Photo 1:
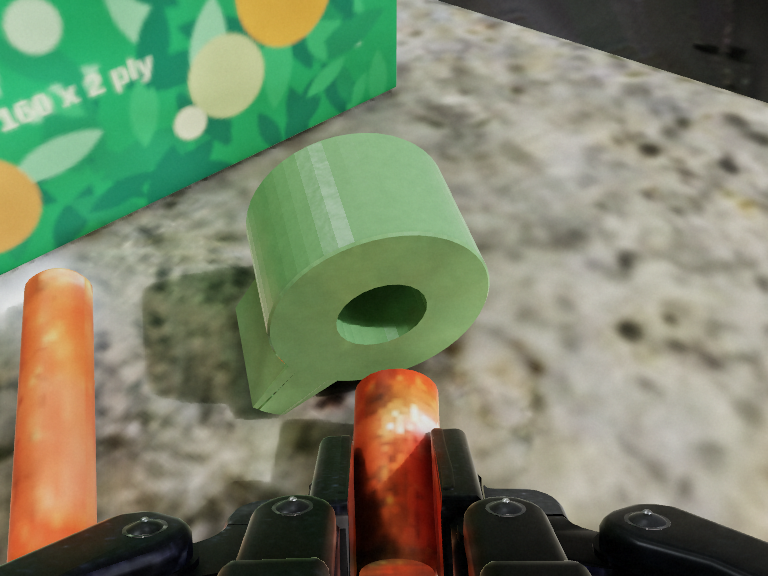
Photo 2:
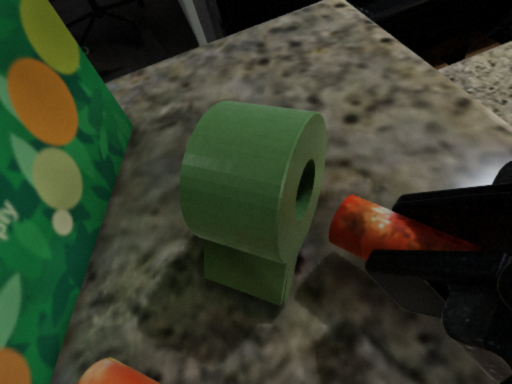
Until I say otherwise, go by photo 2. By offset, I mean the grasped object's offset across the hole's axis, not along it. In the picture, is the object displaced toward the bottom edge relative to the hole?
Yes
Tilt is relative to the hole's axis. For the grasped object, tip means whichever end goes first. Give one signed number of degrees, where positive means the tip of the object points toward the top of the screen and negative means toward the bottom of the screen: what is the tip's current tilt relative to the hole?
10
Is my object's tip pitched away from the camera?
Yes.
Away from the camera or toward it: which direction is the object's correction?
Toward the camera.
